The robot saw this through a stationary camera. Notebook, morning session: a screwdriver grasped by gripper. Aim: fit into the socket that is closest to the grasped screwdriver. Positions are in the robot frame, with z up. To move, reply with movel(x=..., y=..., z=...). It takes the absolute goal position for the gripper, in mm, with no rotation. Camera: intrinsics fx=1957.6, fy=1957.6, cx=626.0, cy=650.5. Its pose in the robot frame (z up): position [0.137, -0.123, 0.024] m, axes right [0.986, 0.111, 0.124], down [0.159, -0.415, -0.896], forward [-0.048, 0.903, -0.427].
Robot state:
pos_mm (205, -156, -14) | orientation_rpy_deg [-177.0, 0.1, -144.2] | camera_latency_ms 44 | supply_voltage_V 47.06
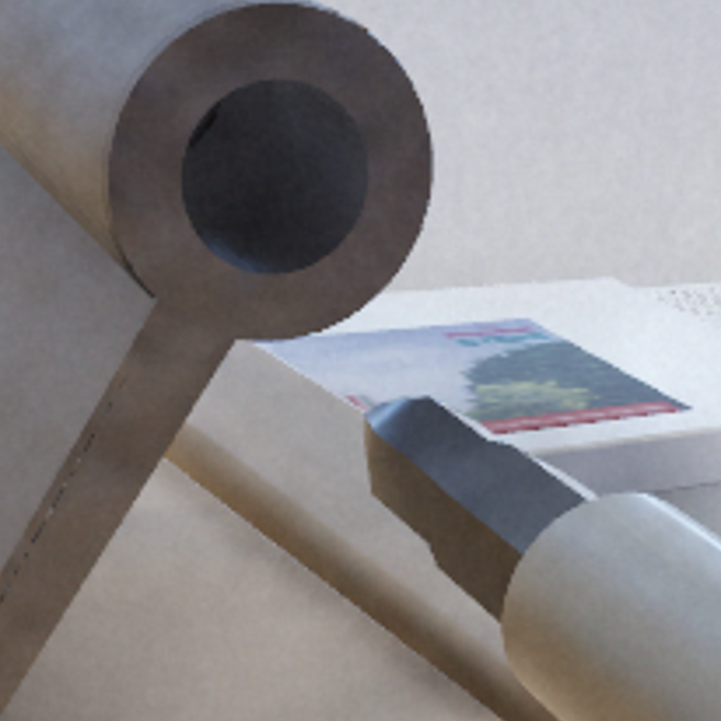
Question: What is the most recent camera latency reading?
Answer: 44 ms
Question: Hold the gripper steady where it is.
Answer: movel(x=205, y=-156, z=-14)
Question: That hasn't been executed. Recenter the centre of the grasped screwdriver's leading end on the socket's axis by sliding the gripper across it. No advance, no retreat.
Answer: movel(x=205, y=-156, z=-6)
